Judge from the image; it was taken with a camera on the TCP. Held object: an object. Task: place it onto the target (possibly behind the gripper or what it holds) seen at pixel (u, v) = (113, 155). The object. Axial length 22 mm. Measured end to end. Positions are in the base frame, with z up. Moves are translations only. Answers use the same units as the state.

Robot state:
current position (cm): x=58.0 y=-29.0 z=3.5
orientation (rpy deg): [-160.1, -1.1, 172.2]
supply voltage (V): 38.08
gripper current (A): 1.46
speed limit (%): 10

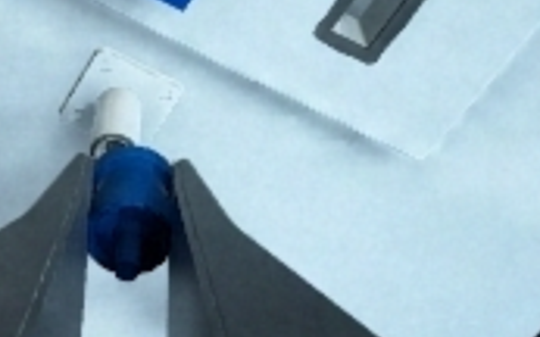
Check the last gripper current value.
1.46 A
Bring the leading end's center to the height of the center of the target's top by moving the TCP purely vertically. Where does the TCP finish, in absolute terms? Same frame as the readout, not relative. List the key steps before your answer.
Now at x=58.0 y=-29.0 z=3.5
Move by x=0.0 y=0.0 z=-0.8
x: 58.0 + 0.0 = 58.0
y: -29.0 + 0.0 = -29.0
z: 3.5 - 0.8 = 2.7
Final answer: x=58.0 y=-29.0 z=2.7
